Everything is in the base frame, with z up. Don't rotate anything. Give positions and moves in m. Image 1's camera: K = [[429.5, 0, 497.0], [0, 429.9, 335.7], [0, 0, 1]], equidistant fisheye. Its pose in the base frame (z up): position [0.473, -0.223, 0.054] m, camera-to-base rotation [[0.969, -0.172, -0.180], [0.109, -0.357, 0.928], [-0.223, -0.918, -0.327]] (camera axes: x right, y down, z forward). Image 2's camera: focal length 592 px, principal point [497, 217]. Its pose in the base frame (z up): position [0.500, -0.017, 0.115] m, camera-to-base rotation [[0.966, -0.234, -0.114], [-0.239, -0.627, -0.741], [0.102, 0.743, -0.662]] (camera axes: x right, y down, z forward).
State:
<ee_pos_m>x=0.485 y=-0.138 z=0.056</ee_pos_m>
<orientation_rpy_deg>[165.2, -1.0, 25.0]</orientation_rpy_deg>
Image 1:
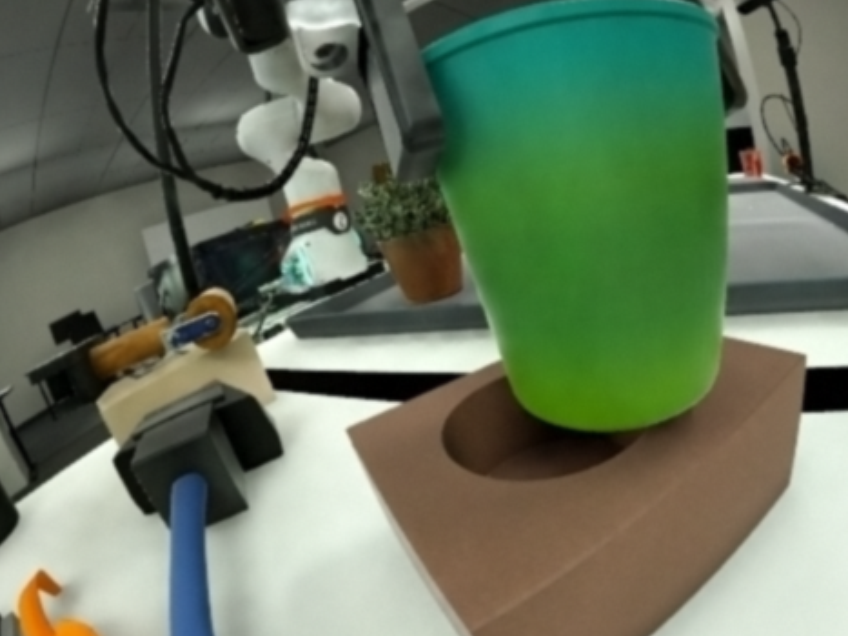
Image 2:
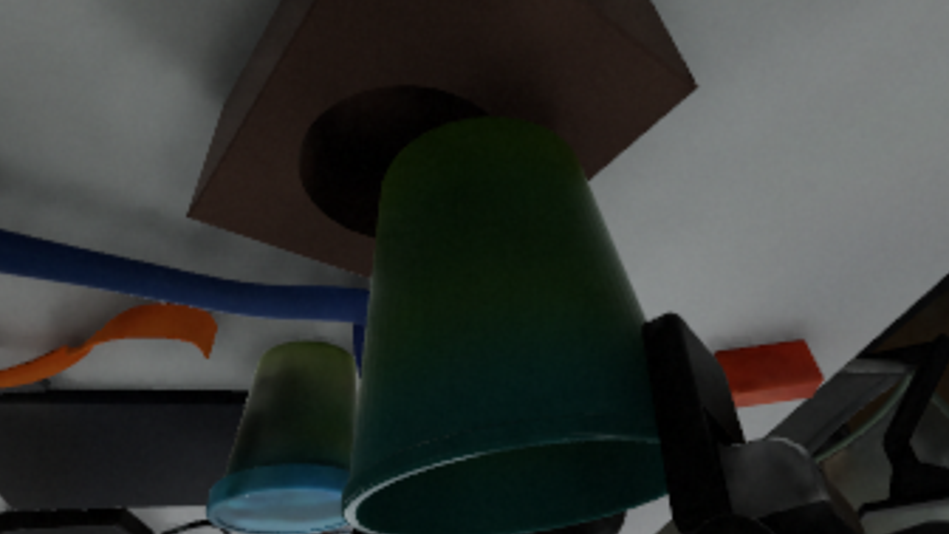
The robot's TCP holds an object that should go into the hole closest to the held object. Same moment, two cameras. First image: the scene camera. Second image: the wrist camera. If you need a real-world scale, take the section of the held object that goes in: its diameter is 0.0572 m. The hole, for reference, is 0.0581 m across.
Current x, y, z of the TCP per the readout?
x=0.485 y=-0.138 z=0.056
